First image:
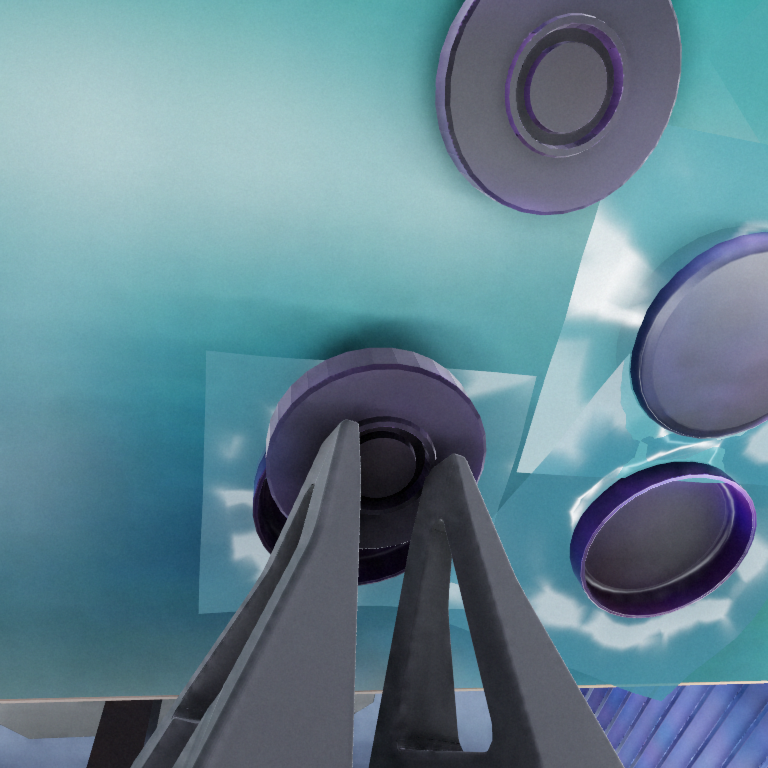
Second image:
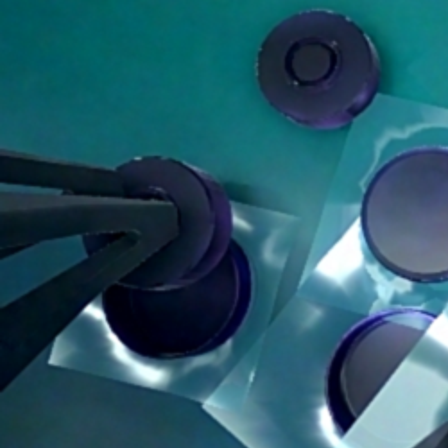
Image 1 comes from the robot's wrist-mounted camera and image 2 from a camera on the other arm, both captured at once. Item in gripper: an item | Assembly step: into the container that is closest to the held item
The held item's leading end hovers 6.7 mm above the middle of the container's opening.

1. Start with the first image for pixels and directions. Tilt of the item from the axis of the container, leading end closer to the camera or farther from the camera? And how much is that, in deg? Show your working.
If it were straight, the item would be seen about 33° from end-on
It's seen about 34° from end-on
Its rear end leans 34 - 33 = 1° farther from the camera, so its leading end points closer to the camera
So: 1° closer

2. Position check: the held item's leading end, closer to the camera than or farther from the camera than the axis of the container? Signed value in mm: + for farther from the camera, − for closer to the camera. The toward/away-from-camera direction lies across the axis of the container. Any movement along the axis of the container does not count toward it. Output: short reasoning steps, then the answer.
The first image: leading end at (372, 439), container at (359, 508)
The second image: leading end at (173, 226), container at (170, 289)
Let g be the gap along the axis, d the offset away from the first image's camera, and s the offset to the right in the first image
s ≈ 7.4 mm
In the first image it looks -16.6 mm out along the axis: 0.63 g + 0.78 d - 0.03 s = -16.6
In the second image it looks -27.2 mm across the axis (down is positive): 0.99 d - 0.12 s = -27.2
Solving: g = 6.9 mm, d = -26.6 mm
So: -26.6

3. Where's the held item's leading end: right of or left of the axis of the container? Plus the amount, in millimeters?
7.4 mm right
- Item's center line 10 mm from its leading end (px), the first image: (378, 461)
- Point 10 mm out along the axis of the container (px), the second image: (147, 288)
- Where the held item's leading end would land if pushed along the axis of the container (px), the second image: (187, 229)
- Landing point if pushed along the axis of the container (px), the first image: (369, 427)
